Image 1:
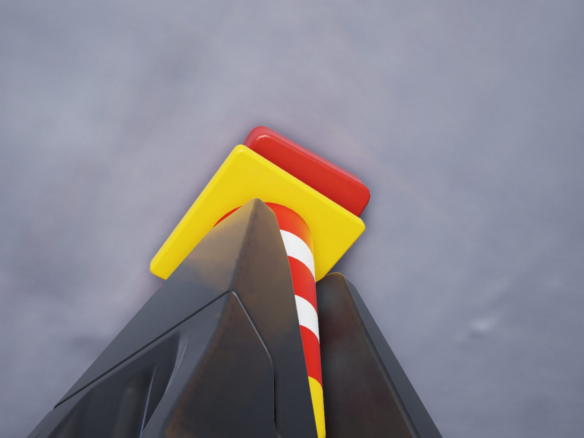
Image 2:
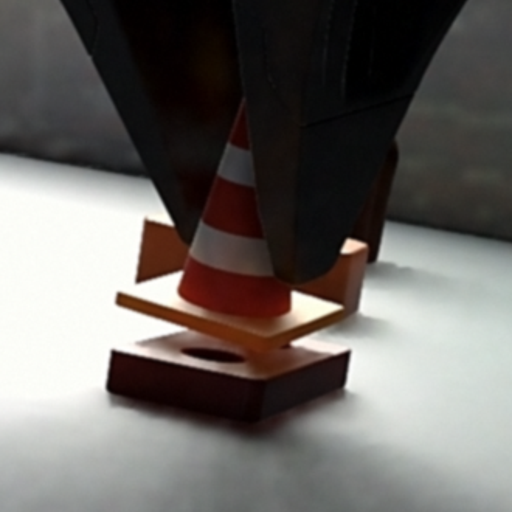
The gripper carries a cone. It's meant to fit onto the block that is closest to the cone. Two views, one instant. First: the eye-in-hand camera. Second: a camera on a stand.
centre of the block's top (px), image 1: (261, 257)
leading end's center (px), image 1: (257, 242)
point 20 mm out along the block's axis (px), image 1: (277, 312)
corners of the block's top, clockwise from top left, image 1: (257, 128), (375, 191), (265, 365), (150, 322)
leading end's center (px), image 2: (232, 313)
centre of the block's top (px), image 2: (239, 347)
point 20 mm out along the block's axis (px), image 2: (257, 227)
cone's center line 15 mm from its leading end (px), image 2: (247, 227)
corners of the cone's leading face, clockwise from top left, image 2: (111, 305), (202, 277), (344, 321), (265, 354)
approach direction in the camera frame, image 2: [-0.17, 0.98, 0.11]
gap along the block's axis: 4.6 mm
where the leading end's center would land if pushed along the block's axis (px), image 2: (228, 340)
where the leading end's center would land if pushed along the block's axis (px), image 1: (255, 232)
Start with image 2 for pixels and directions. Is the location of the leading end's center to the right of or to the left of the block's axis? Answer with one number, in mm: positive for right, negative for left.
-2.0
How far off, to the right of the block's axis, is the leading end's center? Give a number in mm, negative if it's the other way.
-2.0
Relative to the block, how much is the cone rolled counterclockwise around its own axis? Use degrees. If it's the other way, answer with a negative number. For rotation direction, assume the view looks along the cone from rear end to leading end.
-6
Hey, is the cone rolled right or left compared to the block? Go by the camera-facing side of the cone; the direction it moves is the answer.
left
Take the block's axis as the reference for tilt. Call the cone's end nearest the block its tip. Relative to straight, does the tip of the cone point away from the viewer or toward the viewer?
away
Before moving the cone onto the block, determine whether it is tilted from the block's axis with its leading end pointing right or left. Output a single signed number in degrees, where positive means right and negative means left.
-1
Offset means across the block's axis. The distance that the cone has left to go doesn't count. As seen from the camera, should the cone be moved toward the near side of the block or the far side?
near
